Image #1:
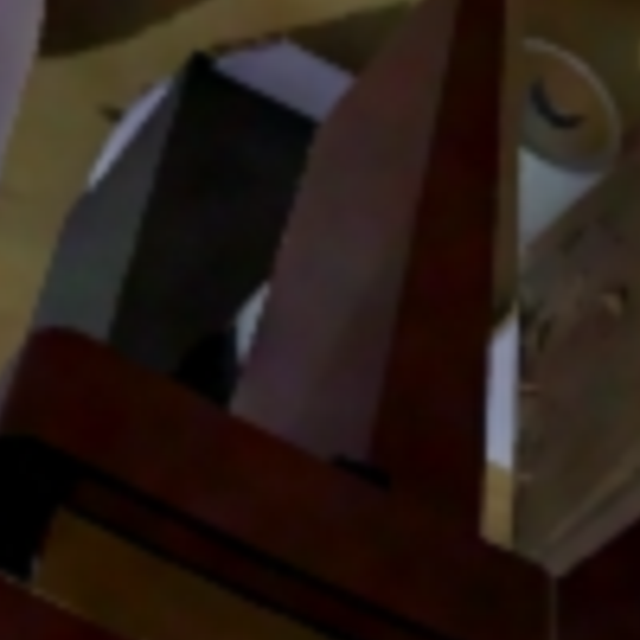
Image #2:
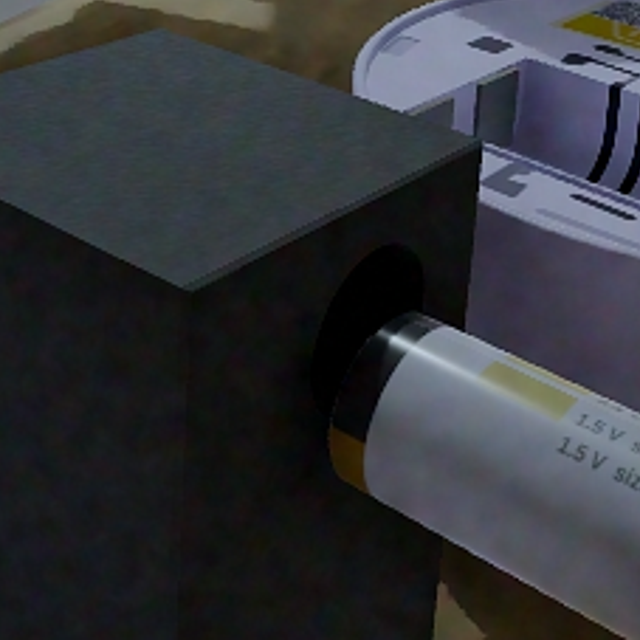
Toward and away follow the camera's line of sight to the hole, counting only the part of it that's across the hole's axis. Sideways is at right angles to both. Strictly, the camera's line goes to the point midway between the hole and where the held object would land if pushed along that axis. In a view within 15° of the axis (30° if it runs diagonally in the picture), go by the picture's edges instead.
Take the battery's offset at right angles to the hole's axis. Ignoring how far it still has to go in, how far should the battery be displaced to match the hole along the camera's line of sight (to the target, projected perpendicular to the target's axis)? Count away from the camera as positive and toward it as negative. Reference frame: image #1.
-4.0 mm

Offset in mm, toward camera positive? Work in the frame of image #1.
-4.0 mm

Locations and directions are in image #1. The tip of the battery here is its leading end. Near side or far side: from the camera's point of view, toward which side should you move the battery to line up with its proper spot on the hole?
Near side
